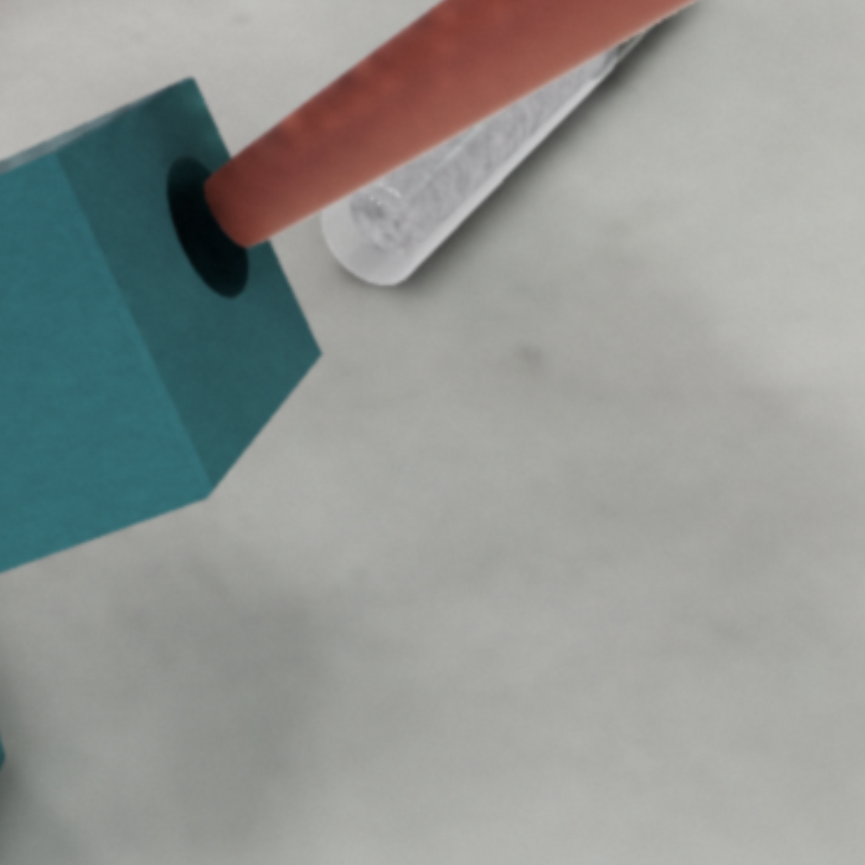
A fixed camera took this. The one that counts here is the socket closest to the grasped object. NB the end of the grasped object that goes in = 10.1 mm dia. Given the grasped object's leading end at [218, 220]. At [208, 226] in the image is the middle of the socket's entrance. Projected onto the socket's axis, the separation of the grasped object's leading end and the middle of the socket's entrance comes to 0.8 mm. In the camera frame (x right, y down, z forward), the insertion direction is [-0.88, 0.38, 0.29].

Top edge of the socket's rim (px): [180, 156]
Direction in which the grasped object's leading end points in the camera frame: [-0.82, 0.54, 0.19]
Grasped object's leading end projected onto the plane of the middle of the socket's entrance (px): [209, 223]
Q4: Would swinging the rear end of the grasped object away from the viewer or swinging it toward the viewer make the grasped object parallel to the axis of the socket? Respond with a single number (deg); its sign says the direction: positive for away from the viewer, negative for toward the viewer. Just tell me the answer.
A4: -5
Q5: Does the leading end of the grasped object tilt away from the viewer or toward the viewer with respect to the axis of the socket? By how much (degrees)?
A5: Toward, 5 deg
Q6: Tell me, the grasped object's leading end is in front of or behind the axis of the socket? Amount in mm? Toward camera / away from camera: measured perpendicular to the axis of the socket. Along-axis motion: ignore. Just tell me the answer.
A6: Behind, 0.3 mm
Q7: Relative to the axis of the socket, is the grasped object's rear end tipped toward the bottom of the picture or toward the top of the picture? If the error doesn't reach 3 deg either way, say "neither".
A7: Up
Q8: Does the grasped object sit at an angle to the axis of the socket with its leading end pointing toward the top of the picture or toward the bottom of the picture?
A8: Down
